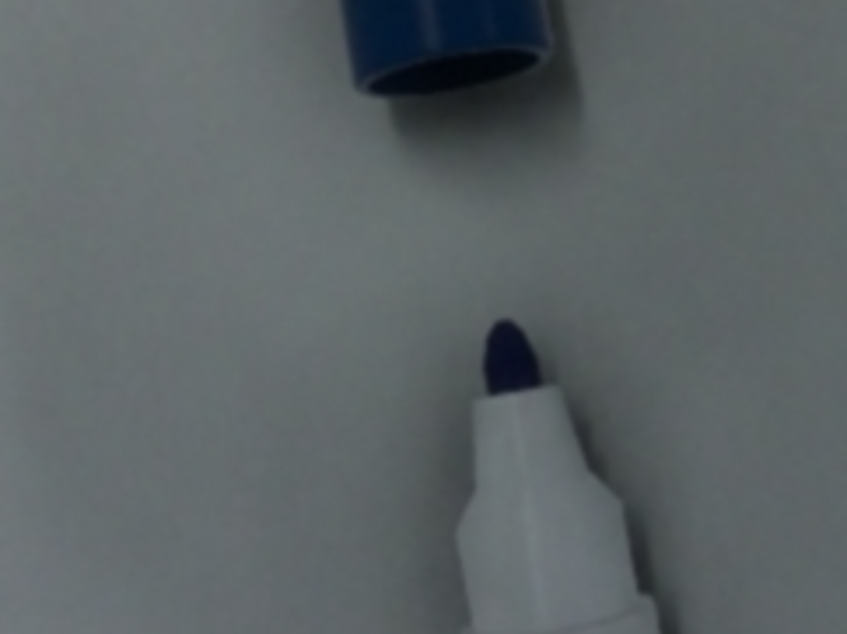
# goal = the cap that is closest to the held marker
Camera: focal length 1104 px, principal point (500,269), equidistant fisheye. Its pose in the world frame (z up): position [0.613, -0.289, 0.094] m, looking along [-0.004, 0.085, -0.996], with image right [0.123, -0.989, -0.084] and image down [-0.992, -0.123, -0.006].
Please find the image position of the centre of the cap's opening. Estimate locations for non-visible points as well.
(454,73)
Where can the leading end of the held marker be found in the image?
(502,319)
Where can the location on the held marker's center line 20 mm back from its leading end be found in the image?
(547,566)
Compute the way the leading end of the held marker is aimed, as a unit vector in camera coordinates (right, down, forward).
[-0.18, -0.97, 0.15]
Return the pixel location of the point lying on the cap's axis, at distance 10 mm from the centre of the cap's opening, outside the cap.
(476,197)
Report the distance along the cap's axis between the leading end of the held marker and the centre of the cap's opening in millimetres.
19.8 mm
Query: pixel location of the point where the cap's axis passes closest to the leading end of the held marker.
(498,320)
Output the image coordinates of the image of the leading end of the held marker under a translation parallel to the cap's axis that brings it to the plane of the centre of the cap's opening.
(458,77)
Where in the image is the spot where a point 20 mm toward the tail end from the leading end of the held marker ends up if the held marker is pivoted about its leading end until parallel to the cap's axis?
(546,560)
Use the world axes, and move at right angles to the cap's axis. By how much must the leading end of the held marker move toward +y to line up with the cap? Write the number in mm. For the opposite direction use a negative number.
+0.1
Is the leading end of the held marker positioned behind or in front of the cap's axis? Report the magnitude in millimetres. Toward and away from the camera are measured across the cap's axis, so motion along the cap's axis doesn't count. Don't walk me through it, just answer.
behind, 1.9 mm
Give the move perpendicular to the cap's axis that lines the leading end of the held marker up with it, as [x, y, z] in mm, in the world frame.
[0.0, 0.1, 1.9]
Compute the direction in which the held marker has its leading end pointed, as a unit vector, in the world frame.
[0.94, 0.31, -0.13]
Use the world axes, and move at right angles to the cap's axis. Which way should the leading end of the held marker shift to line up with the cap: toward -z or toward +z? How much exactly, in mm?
+z, 1.9 mm
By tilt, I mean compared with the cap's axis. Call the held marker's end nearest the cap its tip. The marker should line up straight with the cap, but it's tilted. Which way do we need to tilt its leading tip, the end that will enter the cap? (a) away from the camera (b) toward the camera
b
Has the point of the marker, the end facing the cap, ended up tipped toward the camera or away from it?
Away from it
